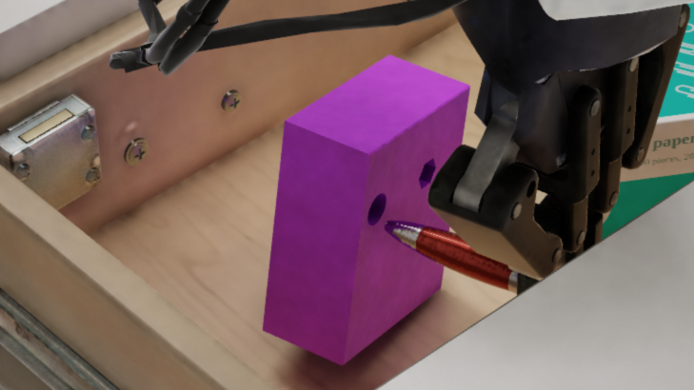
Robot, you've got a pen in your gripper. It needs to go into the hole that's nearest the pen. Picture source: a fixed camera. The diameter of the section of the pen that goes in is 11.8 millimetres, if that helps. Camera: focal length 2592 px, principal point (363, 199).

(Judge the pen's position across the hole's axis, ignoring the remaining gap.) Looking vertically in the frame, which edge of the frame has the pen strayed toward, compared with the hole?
The bottom edge
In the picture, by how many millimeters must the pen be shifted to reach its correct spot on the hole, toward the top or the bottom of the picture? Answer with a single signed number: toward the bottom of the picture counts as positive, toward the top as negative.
-3.8 mm
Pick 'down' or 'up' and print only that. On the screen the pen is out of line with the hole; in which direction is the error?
down
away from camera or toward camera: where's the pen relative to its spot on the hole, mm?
away from camera, 2.7 mm
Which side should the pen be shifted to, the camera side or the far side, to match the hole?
The camera side, 2.7 mm.
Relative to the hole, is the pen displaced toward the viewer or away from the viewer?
Away from the viewer
